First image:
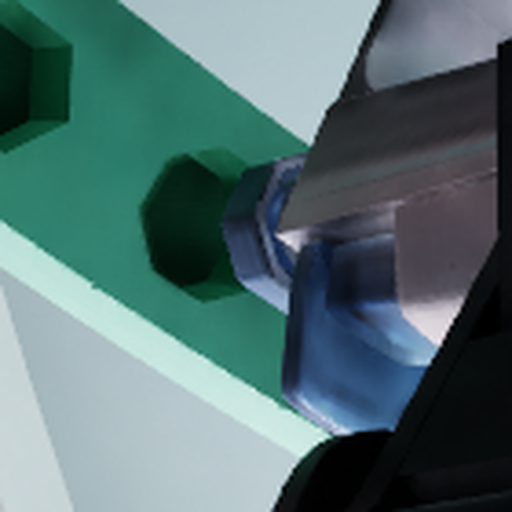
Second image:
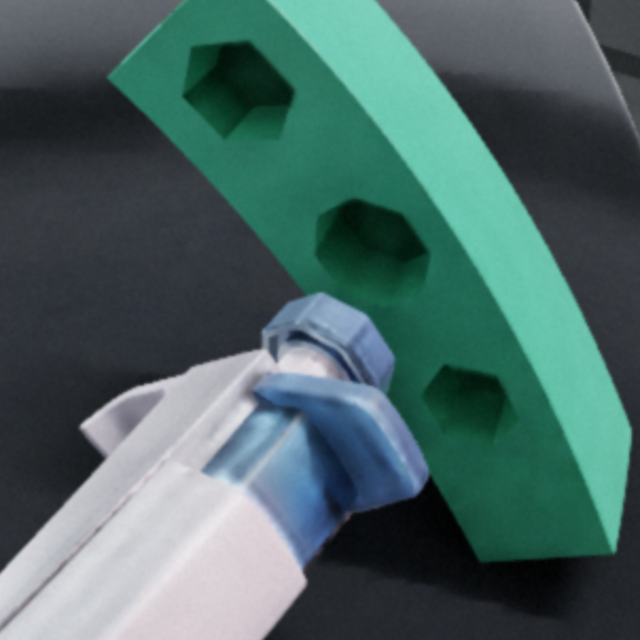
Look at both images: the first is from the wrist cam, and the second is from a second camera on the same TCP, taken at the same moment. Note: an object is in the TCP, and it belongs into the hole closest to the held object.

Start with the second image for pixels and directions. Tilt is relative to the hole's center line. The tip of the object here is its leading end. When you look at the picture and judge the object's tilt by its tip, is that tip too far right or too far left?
The tip is too far right.
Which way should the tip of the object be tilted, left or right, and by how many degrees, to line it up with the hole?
Left, 9 degrees
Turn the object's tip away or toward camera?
away
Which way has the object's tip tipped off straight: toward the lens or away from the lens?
Toward the lens, by 9°.
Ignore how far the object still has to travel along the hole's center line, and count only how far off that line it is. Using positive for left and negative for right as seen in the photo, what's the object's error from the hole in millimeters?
-1.8 mm
